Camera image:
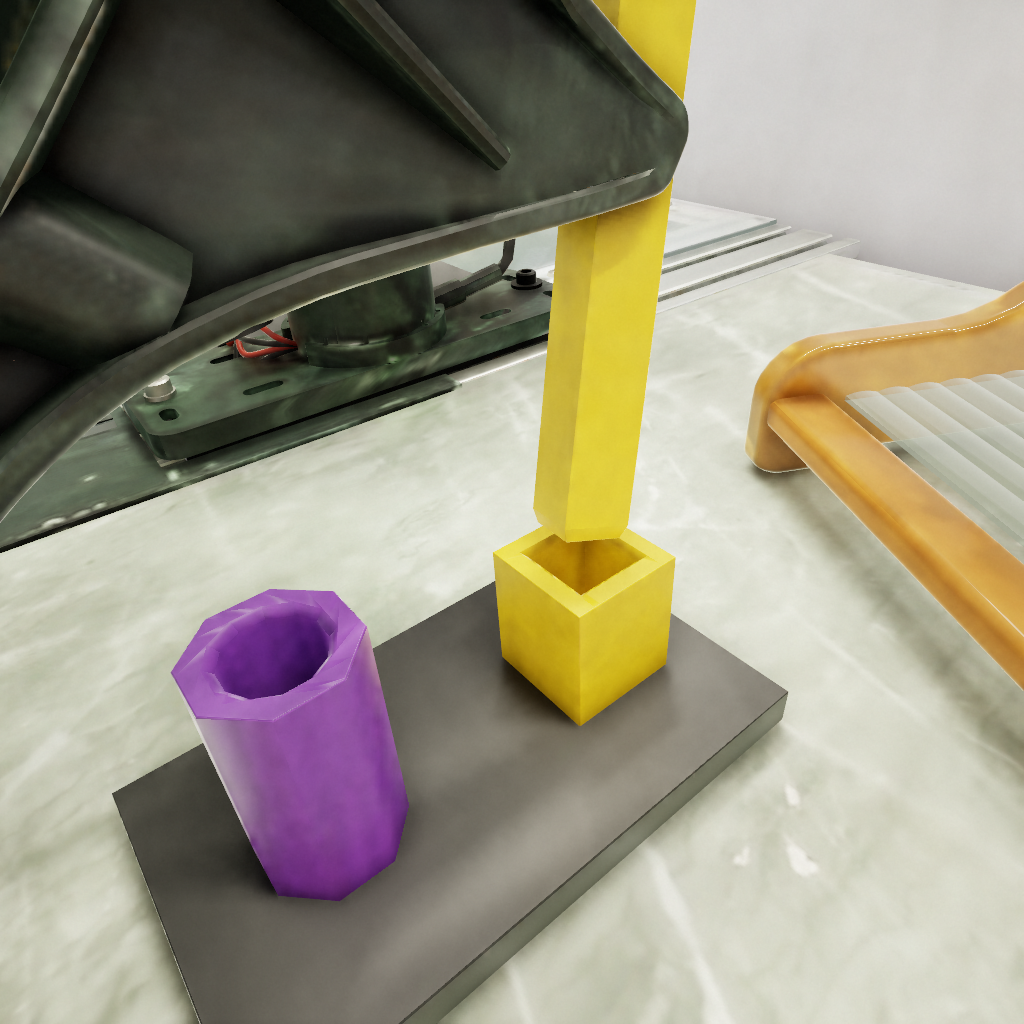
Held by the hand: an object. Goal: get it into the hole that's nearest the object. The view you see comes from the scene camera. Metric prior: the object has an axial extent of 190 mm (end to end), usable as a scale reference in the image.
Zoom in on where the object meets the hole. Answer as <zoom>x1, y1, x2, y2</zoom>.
<zoom>340, 180, 800, 640</zoom>
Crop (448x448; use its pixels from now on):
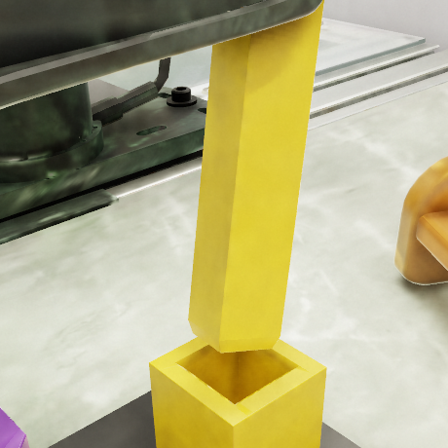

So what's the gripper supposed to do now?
Tilt the object's top 6.2° left and 18.6° to the near side, pivoting on its leading end. Twist it 14.0° counterclockwise, as seen from its top. Move the object 0.9 mm right and 1.8 mm to the near side. Then slide it straight in.

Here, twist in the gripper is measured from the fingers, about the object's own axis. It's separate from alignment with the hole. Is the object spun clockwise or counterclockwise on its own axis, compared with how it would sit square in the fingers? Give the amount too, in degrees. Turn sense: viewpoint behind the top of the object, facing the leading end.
clockwise, 5.4°

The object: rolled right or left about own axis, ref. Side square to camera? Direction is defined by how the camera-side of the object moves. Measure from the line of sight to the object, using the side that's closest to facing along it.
right

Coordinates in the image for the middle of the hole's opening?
[236, 364]

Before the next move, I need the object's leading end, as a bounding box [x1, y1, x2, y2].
[189, 329, 276, 354]

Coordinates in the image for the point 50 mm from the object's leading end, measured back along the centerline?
[260, 82]

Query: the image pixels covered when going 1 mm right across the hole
4.9

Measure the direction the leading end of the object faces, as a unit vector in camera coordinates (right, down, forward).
[-0.08, 0.95, 0.29]

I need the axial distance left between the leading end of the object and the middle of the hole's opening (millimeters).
4.5 mm

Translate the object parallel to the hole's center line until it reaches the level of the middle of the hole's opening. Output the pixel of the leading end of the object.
[232, 358]

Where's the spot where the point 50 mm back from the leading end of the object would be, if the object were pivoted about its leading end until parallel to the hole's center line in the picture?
[230, 95]
